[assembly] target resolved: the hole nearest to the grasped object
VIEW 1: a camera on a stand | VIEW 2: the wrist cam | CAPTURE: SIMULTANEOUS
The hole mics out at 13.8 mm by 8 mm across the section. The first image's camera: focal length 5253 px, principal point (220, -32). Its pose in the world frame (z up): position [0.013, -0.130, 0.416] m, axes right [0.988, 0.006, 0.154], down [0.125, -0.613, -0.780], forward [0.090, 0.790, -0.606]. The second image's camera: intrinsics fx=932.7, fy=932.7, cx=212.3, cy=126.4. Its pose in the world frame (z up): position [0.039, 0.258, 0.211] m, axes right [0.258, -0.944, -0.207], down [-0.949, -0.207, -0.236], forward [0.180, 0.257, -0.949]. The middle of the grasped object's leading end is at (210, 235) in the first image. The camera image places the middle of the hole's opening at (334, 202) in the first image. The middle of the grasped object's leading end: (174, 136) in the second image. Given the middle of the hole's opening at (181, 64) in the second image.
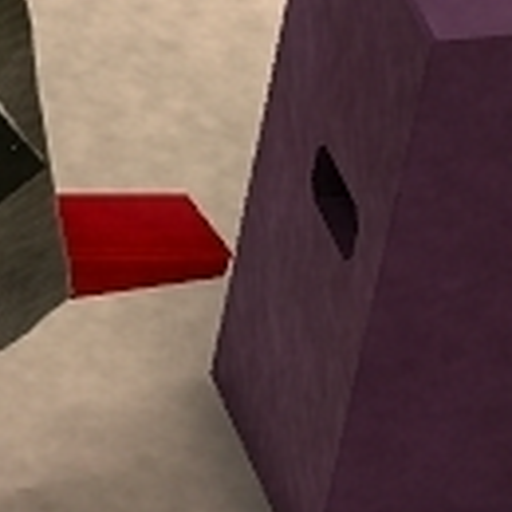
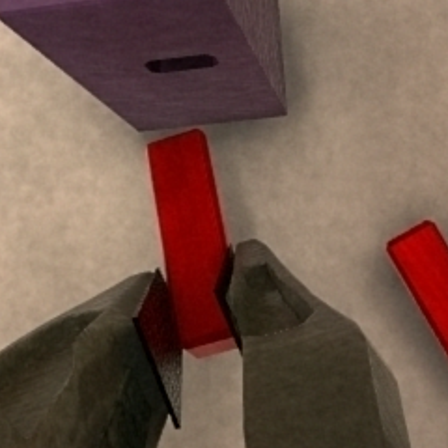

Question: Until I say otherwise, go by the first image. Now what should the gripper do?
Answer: Swing the grasped object's back end 16° away from the camera, pivoting on its leading end. Move the grasped object 2.3 mm up in the image and 7.0 mm toward the camera. Then slide it straight in.
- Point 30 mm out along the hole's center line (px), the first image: (76, 227)
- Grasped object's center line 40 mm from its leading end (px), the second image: (214, 336)
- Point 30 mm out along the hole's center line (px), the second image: (189, 220)
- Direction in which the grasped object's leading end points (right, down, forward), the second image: [-0.19, -0.86, 0.46]
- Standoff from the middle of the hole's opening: 12.4 mm
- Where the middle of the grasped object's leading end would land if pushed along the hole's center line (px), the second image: (171, 75)
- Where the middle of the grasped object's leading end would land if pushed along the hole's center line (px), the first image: (314, 225)
